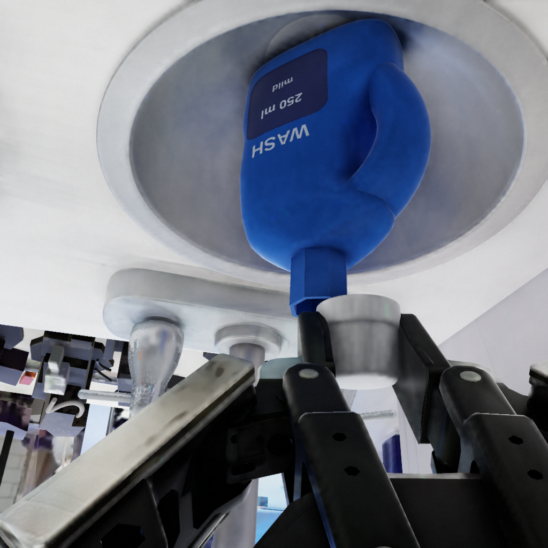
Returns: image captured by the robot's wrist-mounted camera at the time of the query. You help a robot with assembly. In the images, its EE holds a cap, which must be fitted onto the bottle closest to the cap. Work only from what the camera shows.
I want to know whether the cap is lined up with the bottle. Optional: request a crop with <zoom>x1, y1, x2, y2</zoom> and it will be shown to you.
<zoom>250, 180, 530, 460</zoom>
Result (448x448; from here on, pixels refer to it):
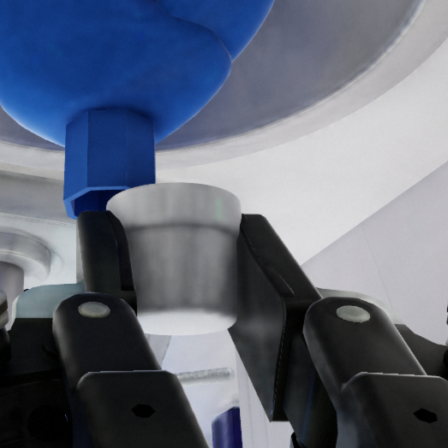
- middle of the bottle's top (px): (110, 208)
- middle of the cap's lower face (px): (172, 205)
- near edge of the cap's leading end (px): (174, 181)
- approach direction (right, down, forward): [0.04, -0.86, 0.50]
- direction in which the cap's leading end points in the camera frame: [0.03, -0.92, 0.39]
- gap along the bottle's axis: 5.9 mm
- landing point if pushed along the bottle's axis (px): (171, 178)

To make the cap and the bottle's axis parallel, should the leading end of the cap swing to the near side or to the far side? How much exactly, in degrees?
7.4° to the far side

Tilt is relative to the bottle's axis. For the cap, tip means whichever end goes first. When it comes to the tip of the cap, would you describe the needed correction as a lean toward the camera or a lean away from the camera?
Away

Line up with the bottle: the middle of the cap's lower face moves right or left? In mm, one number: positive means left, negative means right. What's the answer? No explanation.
12.3

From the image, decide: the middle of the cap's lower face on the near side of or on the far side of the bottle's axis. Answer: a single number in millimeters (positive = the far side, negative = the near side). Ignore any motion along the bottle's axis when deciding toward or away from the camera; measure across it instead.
-12.6
